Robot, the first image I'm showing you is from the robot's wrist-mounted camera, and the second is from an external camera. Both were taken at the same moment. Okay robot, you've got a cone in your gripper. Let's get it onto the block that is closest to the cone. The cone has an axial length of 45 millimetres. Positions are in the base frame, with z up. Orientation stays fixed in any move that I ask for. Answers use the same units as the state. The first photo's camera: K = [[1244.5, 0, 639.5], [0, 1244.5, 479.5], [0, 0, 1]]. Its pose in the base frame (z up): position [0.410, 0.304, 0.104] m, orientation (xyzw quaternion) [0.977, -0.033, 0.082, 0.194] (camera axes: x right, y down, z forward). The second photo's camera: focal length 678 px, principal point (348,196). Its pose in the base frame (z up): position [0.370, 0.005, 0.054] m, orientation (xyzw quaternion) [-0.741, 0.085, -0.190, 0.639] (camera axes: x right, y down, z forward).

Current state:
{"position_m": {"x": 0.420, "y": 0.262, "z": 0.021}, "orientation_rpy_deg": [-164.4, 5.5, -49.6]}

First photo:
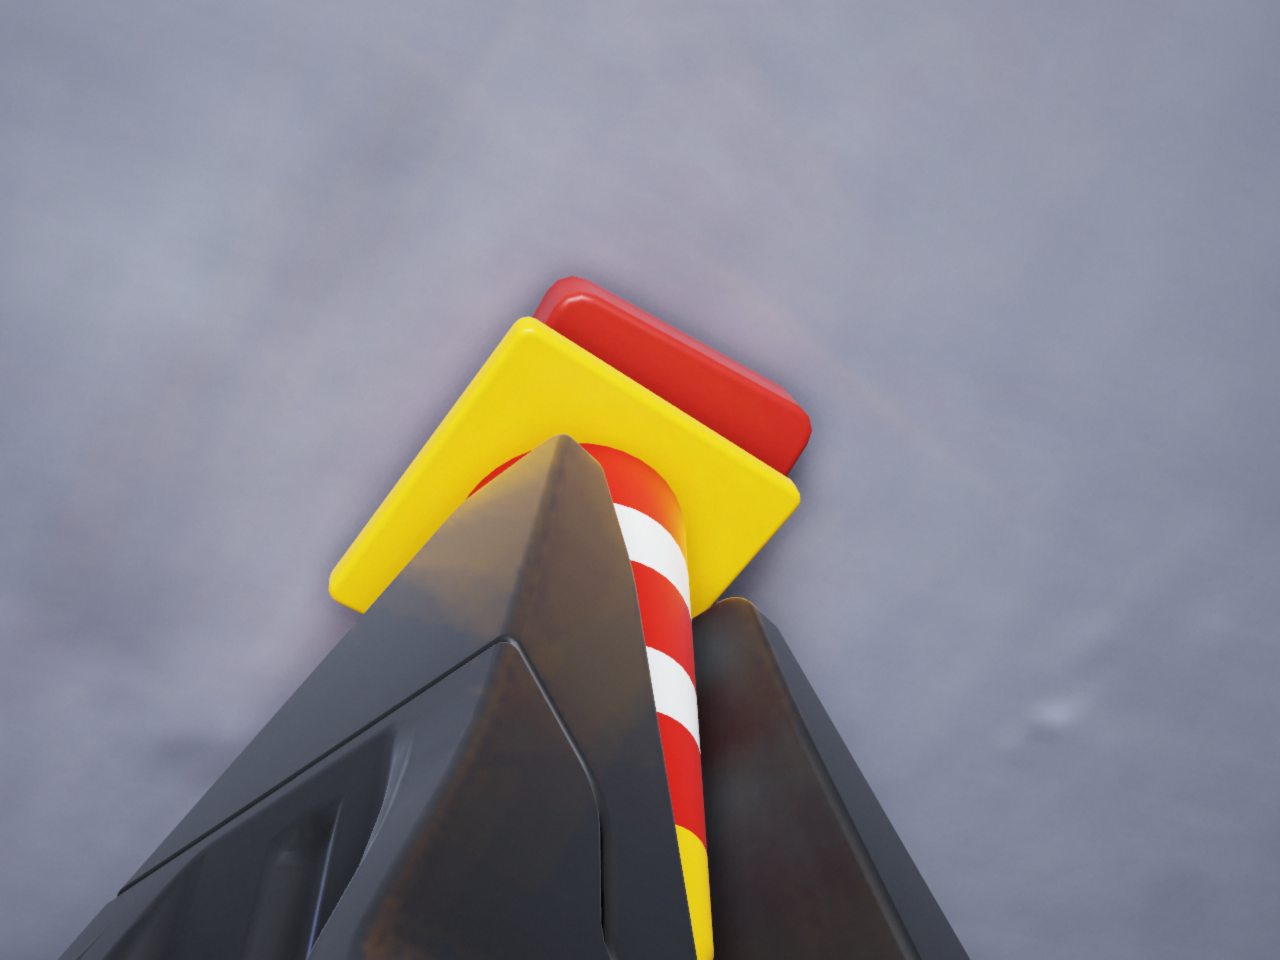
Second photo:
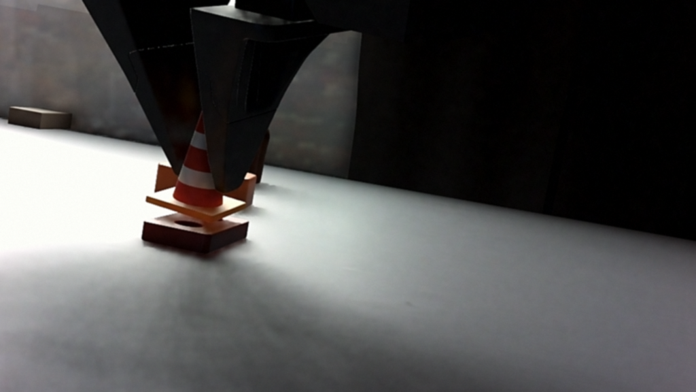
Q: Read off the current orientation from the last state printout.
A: [-164.4, 5.5, -49.6]
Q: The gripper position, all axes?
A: {"x": 0.420, "y": 0.262, "z": 0.021}
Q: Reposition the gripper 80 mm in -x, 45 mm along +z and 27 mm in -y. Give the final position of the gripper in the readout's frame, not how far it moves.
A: {"x": 0.340, "y": 0.235, "z": 0.066}
